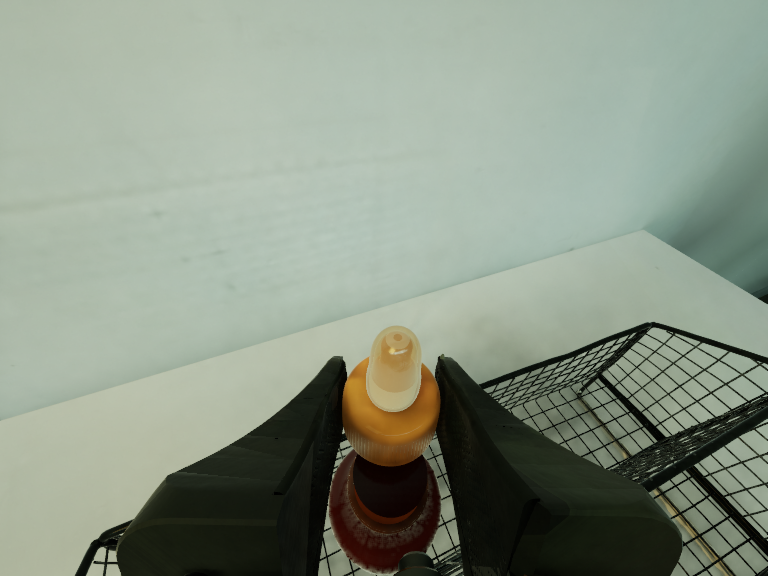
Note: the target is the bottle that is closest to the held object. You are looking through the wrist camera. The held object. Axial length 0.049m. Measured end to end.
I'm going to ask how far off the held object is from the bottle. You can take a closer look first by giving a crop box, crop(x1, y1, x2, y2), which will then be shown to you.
crop(260, 280, 550, 570)
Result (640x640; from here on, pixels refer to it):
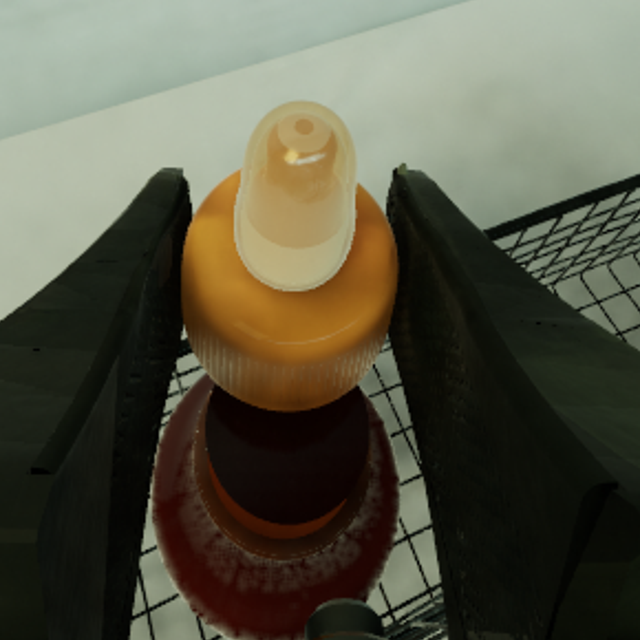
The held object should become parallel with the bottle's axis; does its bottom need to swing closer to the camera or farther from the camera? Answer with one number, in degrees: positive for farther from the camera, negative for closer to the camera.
1
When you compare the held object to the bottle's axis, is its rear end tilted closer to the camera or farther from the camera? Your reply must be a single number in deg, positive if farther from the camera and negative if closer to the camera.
1
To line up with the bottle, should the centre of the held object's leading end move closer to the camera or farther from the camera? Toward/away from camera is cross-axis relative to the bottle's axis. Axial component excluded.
Closer
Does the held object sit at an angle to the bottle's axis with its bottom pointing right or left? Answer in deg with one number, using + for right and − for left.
0
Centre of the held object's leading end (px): x=285, y=297
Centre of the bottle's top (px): x=287, y=422
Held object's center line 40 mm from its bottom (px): x=295, y=157
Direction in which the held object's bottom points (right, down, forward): [-0.02, 0.70, 0.71]
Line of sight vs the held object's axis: 22°
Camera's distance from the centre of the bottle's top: 11.7 cm
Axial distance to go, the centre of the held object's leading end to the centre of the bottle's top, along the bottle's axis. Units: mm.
Unclear from nearly end-on: about 0 to 12 mm. A look from the side would help.
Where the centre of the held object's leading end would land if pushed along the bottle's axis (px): x=284, y=312
